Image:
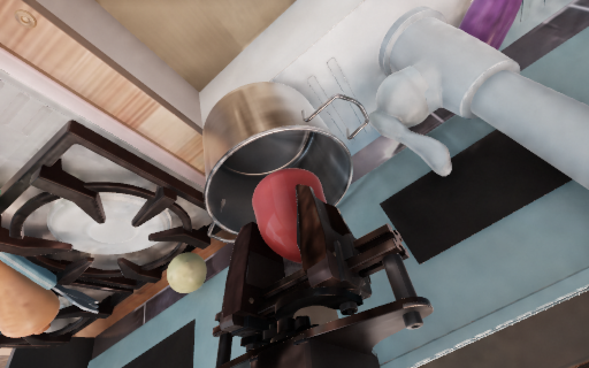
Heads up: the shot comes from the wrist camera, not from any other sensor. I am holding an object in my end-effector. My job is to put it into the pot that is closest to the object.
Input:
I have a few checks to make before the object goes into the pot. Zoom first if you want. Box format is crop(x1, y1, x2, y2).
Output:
crop(160, 50, 410, 300)
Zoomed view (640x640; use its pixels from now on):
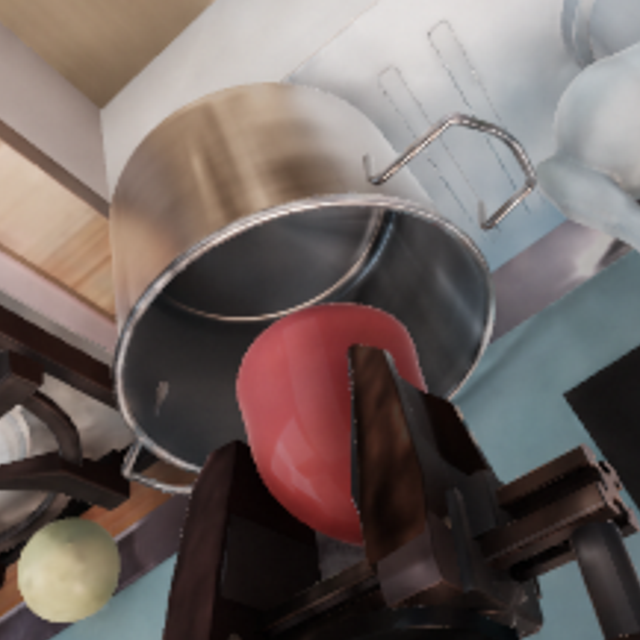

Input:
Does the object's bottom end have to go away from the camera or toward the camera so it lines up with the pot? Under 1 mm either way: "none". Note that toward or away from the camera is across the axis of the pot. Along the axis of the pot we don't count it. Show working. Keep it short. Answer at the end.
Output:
Leading end at (318, 361), pot at (317, 366)
Gap along the axis ≈ 2.5 mm
Pushed straight in, it lands at (315, 354)
Its miss has a component of 12.2 px toward the camera
Scale that way ≈ 2.76 px/mm
Offset = 12.2 / 2.76 = 4.4 mm
=> away

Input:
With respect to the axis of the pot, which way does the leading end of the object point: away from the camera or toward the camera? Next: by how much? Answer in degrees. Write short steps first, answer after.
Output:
If it were straight, the object would be seen about 49° from end-on
It's seen about 53° from end-on
Its rear end leans 53 - 49 = 4° away from the camera, so its leading end points toward the camera
=> toward, 4°
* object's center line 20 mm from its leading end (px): (344, 430)
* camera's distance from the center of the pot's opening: 16.0 cm
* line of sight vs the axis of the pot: 49°
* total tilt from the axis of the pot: 4°
